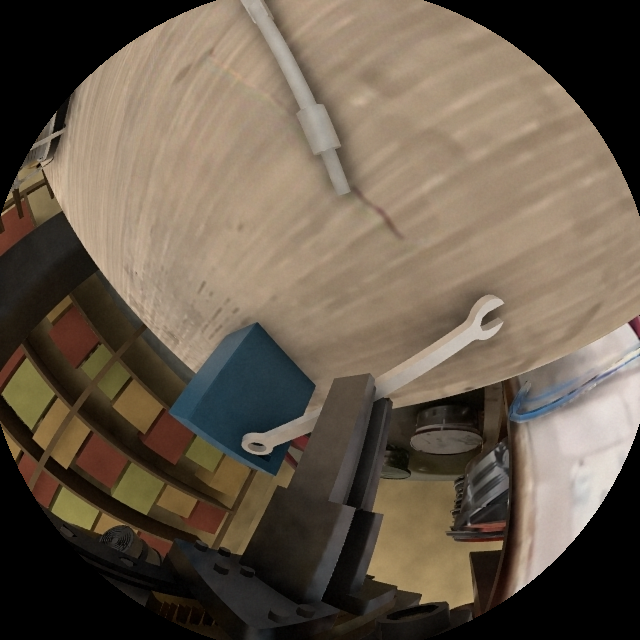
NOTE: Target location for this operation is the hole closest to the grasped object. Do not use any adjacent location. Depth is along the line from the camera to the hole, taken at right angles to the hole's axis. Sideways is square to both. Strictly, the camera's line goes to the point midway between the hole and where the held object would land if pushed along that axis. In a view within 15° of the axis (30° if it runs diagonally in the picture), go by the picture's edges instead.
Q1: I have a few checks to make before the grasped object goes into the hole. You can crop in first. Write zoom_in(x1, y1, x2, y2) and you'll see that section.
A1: zoom_in(200, 380, 340, 520)
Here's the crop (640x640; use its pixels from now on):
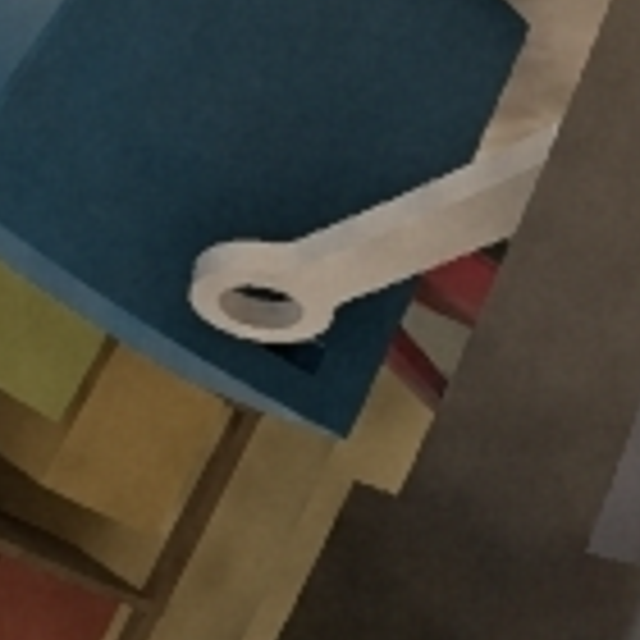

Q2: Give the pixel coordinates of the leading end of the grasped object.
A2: [215, 311]

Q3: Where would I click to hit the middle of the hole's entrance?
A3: [275, 334]

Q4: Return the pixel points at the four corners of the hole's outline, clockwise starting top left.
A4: [236, 288], [328, 347], [313, 377], [219, 320]

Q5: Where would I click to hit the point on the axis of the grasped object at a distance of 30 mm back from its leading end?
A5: [429, 225]

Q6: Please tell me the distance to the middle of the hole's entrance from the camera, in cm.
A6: 13.1 cm

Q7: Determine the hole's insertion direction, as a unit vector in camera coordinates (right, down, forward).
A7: [-0.77, 0.25, 0.59]

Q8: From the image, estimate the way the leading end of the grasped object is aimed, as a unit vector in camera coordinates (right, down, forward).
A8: [-0.81, 0.53, 0.23]

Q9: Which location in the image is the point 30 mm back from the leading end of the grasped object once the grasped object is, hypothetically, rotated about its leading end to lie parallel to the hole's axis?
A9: [403, 361]

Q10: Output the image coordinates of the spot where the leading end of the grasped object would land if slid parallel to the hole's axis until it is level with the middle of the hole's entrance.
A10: [197, 305]

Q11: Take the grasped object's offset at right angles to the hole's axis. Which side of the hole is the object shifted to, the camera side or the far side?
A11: The camera side, 11.5 mm.

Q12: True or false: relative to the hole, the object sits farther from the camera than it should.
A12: False

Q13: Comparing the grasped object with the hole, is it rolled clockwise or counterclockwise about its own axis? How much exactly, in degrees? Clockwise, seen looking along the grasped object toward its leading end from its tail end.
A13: Counterclockwise, 1°

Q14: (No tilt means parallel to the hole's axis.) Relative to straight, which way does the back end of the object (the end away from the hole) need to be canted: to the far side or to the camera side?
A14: Camera side

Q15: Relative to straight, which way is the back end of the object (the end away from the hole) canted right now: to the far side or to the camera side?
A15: Far side
